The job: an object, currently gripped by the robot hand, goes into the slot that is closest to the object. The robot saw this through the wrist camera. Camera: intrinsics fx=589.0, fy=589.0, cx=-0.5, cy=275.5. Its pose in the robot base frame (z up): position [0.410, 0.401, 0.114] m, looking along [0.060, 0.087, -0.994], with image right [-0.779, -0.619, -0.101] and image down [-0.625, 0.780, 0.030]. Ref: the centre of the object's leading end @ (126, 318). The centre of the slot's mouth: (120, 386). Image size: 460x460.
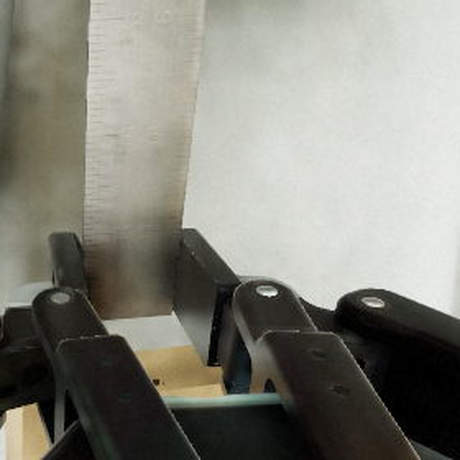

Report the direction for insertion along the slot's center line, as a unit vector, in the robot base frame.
[-0.56, 0.75, -0.36]

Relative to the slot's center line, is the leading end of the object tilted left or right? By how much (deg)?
Right, 1°

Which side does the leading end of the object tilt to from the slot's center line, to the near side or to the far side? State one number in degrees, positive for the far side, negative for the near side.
5

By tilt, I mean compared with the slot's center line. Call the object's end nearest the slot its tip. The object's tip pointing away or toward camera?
away

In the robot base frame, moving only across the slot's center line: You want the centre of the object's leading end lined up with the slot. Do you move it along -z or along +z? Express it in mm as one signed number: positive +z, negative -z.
-10.0

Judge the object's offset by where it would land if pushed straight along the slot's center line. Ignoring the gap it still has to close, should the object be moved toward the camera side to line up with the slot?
No

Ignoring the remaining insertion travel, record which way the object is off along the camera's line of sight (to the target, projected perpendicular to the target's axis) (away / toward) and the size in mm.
Toward, 10.8 mm

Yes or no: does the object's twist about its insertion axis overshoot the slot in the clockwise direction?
Yes

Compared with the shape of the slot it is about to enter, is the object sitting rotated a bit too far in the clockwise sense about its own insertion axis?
Yes

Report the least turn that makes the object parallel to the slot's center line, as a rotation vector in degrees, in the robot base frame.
[4, 2, -1]

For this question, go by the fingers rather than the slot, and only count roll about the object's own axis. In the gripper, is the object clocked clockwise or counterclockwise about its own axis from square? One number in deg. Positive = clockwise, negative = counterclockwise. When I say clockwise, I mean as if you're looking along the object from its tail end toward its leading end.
-5

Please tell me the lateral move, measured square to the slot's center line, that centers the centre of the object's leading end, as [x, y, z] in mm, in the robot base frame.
[1.1, -4.0, -10.0]

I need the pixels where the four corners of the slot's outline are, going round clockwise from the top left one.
(76, 389), (160, 378), (165, 384), (79, 395)

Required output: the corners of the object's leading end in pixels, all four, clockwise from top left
(79, 320), (170, 313), (172, 315), (80, 322)

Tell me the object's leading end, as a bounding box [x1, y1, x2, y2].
[79, 313, 172, 322]

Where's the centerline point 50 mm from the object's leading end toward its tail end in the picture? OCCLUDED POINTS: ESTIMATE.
(138, 140)

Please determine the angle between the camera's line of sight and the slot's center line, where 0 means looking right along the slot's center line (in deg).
57°

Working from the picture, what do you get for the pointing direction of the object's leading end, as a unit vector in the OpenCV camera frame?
[0.04, 0.89, 0.46]

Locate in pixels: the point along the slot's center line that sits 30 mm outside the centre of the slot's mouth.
(128, 300)

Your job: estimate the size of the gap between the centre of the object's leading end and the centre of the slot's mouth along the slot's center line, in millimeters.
29.7 mm

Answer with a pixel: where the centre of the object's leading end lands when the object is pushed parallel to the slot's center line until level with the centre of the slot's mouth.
(118, 406)
